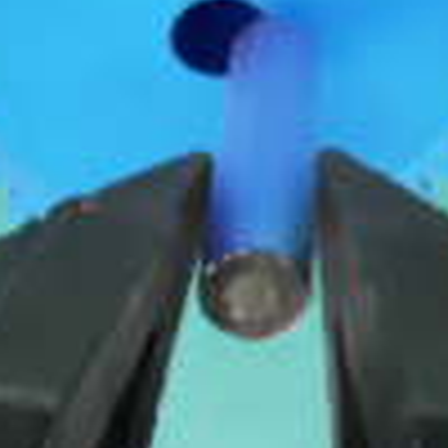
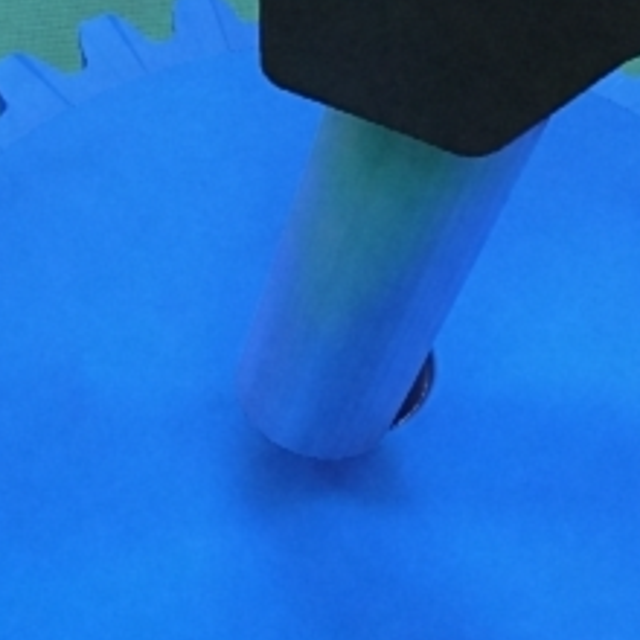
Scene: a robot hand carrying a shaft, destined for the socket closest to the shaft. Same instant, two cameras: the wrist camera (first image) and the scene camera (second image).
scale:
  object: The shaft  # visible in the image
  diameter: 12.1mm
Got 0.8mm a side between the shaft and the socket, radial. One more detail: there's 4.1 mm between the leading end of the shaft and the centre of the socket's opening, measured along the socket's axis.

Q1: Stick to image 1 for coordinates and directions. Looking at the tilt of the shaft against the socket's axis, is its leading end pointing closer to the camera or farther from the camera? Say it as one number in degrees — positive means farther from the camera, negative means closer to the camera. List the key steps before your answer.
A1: If it were straight, the shaft would be seen about 40° from end-on
It's seen about 28° from end-on
Its tail end leans 40 - 28 = 12° closer to the camera, so its leading end points farther from the camera
Answer: 12
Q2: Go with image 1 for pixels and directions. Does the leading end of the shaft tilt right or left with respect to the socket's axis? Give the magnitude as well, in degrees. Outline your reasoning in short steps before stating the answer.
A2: Leading end at (275, 54)
50 mm back along its center line: (255, 277)
If it were straight, that would be at (304, 344)
The difference has a component of 44.4 px left
At about 9.24 px/mm, that's 44.4 / 9.24 = 4.8 mm
Its tail end leans asin(4.8 / 50) = 6° that way, so its leading end points right
Answer: Right, 6°
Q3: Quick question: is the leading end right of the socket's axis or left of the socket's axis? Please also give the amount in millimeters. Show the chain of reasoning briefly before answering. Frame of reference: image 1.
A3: Leading end at (275, 54), socket at (222, 37)
Gap along the axis ≈ 4.1 mm
Pushed straight in, it lands at (273, 36)
Its miss has a component of 51.2 px right
Scale that way ≈ 7.15 px/mm
Offset = 51.2 / 7.15 = 7.2 mm
Answer: Right, 7.2 mm
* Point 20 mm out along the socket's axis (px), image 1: (228, 135)
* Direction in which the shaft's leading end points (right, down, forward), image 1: [0.08, -0.47, 0.88]
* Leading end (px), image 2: (313, 397)
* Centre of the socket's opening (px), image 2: (339, 363)
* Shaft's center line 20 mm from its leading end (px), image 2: (406, 179)
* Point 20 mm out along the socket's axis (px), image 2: (363, 157)
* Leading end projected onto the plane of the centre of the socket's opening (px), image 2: (310, 432)
